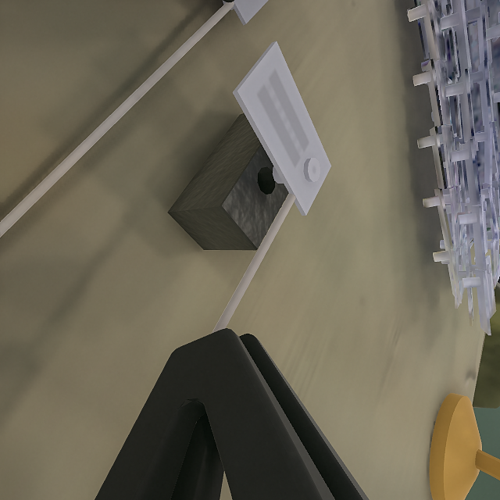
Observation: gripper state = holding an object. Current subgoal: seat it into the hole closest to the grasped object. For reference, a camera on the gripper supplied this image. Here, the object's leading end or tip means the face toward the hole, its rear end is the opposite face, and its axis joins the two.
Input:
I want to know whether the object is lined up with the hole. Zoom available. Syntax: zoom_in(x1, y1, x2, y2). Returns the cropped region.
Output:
zoom_in(230, 130, 330, 230)
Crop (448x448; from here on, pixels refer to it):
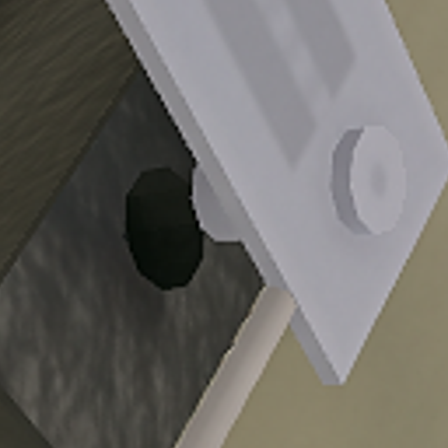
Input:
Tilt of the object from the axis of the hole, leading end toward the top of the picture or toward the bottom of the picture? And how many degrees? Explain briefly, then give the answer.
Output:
Leading end at [219, 193]
10 mm back along its center line: [351, 182]
If it were straight, that would be at [345, 171]
The difference has a component of 12.0 px toward the bottom of the picture
At about 16.58 px/mm, that's 12.0 / 16.58 = 0.7 mm
Its rear end leans asin(0.7 / 10) = 4° that way, so its leading end points toward the top of the picture
Final answer: 4° up
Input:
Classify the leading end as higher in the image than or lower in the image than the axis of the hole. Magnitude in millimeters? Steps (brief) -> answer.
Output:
Leading end at [219, 193], hole at [165, 228]
Gap along the axis ≈ 3.1 mm
Pushed straight in, it lands at [183, 200]
Its miss has a component of 24.9 px toward the top of the picture
Scale that way ≈ 15.32 px/mm
Offset = 24.9 / 15.32 = 1.6 mm
Final answer: 1.6 mm higher
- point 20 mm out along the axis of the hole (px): [425, 185]
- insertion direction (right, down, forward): [-0.72, -0.01, 0.70]
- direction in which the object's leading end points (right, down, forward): [-0.76, -0.06, 0.64]
